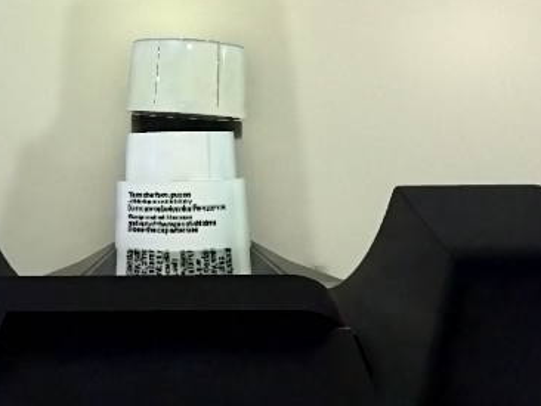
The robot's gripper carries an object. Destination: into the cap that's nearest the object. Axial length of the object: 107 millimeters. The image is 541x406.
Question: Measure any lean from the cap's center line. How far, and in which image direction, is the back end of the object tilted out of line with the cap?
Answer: 5° to the right
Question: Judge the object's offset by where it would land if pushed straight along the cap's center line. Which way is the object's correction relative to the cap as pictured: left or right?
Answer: Right
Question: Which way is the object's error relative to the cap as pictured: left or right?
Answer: Left
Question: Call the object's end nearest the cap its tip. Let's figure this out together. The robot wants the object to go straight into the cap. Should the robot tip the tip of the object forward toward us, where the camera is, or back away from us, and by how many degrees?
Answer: Forward toward us, 2 degrees.
